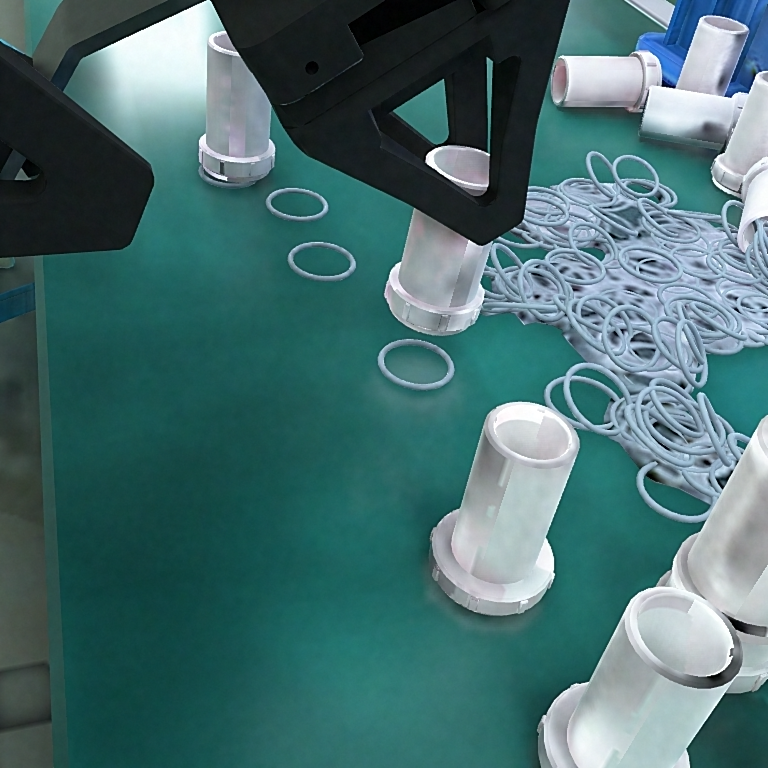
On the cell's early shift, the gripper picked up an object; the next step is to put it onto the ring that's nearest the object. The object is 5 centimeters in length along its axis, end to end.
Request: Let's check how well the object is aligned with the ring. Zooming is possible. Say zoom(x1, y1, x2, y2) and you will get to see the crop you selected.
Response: zoom(260, 130, 600, 470)
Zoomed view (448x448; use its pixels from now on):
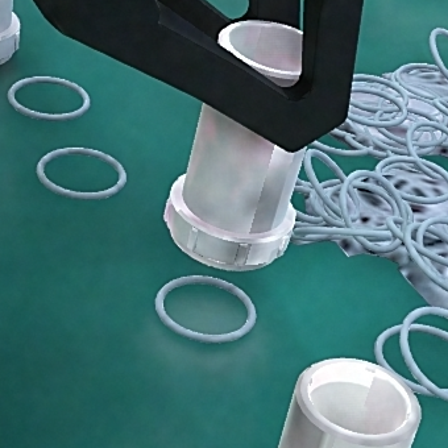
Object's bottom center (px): (224, 238)
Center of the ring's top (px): (206, 305)
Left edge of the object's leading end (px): (169, 224)
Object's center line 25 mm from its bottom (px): (248, 149)
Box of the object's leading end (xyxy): [169, 205, 278, 273]
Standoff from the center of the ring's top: 12 mm
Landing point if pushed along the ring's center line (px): (215, 278)
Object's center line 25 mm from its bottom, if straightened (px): (242, 147)

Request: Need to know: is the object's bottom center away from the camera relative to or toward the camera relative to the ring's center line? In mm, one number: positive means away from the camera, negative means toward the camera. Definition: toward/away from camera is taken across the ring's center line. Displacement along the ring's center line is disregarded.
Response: 12

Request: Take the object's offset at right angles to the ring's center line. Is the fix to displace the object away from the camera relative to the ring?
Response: No

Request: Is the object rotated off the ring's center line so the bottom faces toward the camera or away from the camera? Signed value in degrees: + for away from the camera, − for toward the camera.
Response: 0

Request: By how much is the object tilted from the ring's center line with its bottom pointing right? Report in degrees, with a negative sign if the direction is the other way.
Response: -3

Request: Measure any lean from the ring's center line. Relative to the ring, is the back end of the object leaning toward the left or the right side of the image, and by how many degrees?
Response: Toward the right side, 3 degrees

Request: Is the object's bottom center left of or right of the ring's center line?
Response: Right

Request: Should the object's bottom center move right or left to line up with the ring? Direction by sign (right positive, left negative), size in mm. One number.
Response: -1
